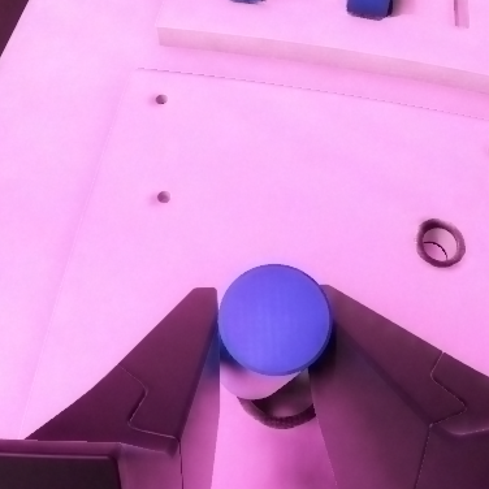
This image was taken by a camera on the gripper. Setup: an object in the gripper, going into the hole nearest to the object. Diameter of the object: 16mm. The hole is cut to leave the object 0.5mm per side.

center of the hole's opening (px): [282, 377]
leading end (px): [252, 362]
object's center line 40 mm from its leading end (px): [269, 330]
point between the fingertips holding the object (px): [254, 314]
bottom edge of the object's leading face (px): [252, 399]
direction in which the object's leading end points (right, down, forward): [-0.01, 0.32, 0.95]
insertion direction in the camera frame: [0.06, 0.41, 0.91]
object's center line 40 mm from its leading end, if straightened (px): [250, 307]
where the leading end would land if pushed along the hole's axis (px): [252, 364]
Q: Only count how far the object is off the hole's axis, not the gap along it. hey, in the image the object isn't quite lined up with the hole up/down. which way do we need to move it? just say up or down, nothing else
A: down
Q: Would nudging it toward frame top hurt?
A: Yes
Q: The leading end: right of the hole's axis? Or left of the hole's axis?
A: left
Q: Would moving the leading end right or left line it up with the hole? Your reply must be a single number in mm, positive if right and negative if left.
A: +6.6
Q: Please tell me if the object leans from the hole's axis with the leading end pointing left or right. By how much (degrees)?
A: left, 4°
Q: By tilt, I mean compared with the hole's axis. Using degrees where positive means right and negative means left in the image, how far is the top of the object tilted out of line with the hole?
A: 4°
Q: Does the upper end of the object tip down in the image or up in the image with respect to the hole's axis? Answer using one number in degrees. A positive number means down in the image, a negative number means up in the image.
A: +5
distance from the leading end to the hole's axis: 7.3 mm
